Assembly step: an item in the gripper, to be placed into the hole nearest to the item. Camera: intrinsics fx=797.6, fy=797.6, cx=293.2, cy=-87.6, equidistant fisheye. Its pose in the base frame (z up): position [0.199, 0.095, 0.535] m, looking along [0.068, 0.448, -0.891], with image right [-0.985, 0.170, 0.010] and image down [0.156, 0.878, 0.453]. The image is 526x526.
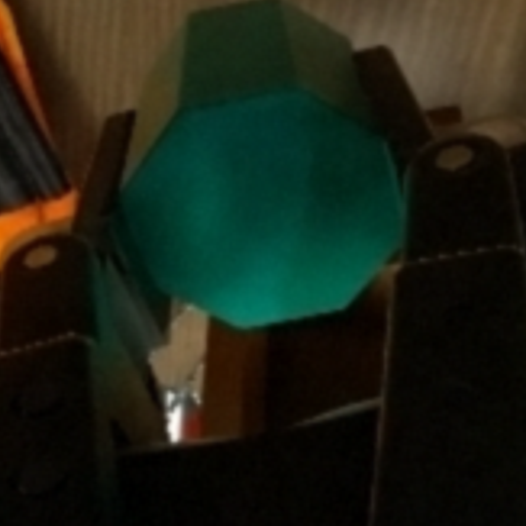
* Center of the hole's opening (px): (345, 354)
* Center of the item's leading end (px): (283, 244)
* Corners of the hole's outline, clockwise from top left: (247, 280), (435, 258), (463, 436), (239, 457)
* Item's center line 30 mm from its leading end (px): (245, 87)
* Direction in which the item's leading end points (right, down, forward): [0.19, 0.96, 0.22]
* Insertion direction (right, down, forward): [0.17, 0.88, 0.45]
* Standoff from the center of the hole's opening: 39.4 mm
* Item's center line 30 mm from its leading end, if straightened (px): (246, 114)
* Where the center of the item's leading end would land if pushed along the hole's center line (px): (318, 360)
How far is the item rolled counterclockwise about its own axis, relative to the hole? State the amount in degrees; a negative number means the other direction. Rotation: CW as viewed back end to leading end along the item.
+8
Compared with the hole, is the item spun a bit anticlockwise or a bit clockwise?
anticlockwise
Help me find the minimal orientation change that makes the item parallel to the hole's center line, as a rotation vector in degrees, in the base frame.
[-14, 0, -1]
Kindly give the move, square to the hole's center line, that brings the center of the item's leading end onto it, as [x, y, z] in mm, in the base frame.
[-5.5, 0.0, -0.8]
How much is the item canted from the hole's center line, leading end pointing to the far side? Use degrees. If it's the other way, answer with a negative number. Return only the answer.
-14
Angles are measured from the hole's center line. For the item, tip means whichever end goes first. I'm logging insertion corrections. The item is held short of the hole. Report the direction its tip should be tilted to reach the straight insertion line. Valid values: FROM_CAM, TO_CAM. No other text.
FROM_CAM
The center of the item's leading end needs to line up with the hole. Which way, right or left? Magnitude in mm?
Right, 5.6 mm
